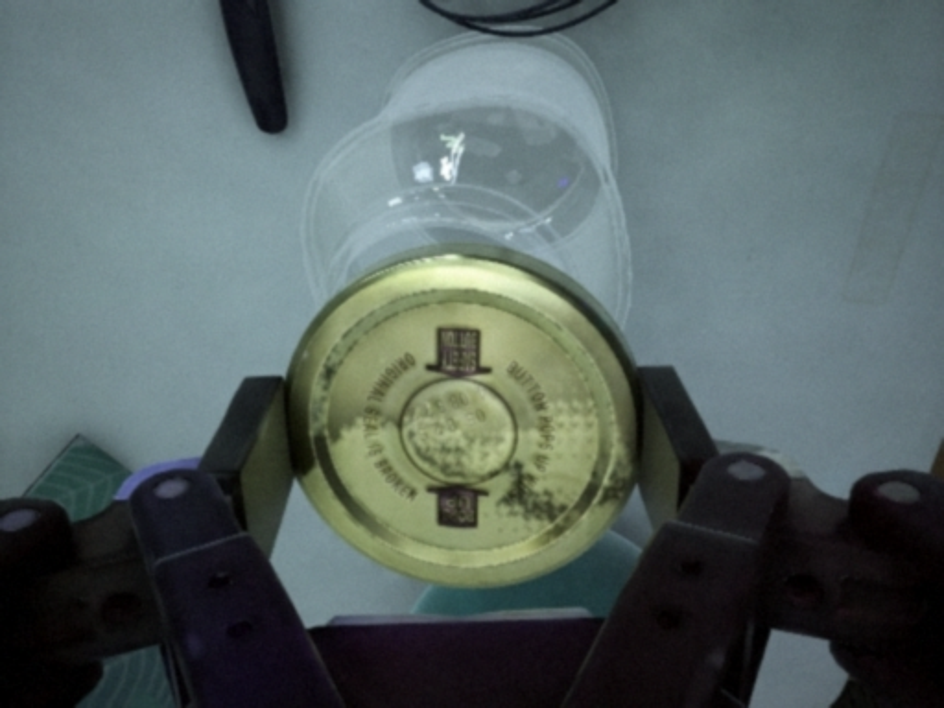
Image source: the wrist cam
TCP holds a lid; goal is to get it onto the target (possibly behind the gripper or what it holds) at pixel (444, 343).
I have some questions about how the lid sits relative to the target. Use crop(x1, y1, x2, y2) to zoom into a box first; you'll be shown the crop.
crop(180, 110, 730, 660)
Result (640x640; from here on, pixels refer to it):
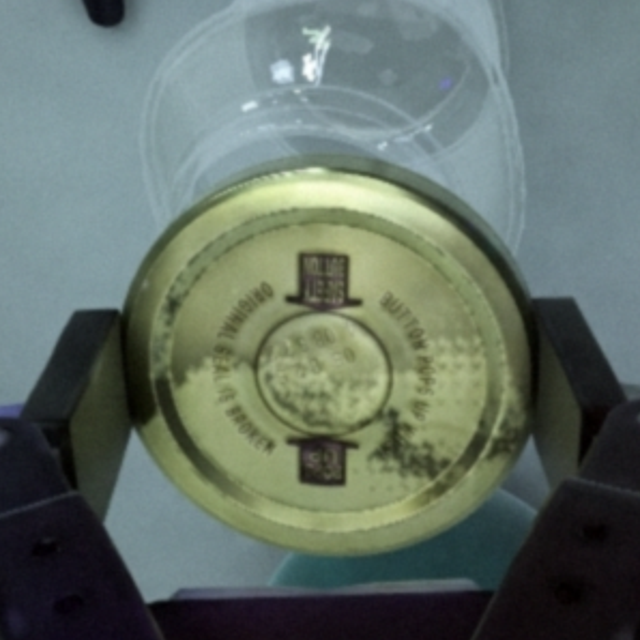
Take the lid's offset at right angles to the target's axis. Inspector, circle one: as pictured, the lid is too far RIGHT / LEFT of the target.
Right
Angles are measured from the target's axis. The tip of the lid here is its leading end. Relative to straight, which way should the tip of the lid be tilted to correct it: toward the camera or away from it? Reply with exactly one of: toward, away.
toward
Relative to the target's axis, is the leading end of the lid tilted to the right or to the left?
Right
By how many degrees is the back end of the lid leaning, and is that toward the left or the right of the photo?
2°, toward the left.
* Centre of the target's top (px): [307, 271]
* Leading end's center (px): [331, 352]
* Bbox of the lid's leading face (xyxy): [132, 153, 538, 527]
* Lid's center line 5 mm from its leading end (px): [328, 365]
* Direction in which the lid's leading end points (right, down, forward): [0.11, -0.34, 0.93]
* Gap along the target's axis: 27 mm
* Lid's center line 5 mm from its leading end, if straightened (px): [328, 369]
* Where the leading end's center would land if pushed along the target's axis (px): [347, 276]
